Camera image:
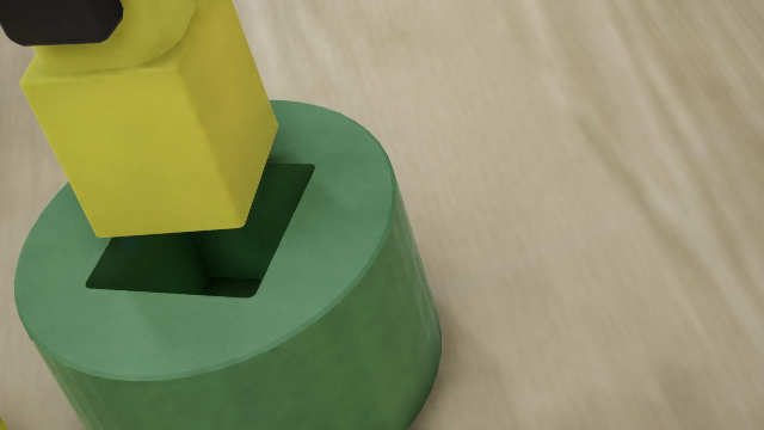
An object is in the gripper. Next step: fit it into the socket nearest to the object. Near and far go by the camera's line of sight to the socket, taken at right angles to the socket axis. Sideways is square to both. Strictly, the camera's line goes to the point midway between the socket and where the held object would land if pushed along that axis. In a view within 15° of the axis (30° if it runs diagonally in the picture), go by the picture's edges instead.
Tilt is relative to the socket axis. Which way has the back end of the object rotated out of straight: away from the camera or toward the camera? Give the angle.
Away from the camera, 2°
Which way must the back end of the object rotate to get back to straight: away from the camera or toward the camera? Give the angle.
Toward the camera, 2°
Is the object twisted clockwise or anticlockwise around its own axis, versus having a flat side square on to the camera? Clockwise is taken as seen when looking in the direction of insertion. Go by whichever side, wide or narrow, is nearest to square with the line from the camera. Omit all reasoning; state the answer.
Clockwise
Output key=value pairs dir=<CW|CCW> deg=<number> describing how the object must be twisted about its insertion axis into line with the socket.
dir=CW deg=8
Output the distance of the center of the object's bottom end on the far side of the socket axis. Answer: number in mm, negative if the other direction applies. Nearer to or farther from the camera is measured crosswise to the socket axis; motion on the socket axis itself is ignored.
8
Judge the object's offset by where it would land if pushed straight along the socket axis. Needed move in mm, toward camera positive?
8 mm
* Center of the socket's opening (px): [202, 224]
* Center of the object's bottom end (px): [189, 180]
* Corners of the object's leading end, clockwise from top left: [140, 137], [280, 124], [244, 228], [94, 239]
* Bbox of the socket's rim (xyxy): [82, 160, 317, 298]
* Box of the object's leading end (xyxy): [94, 124, 280, 239]
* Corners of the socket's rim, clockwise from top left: [157, 160], [317, 164], [253, 298], [82, 288]
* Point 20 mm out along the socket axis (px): [168, 148]
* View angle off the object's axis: 55 degrees
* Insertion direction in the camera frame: [0.23, 0.72, 0.65]
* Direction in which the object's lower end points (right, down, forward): [0.24, 0.74, 0.63]
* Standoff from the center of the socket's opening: 6 mm
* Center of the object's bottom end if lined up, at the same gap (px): [193, 204]
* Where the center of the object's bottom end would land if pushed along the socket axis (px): [198, 200]
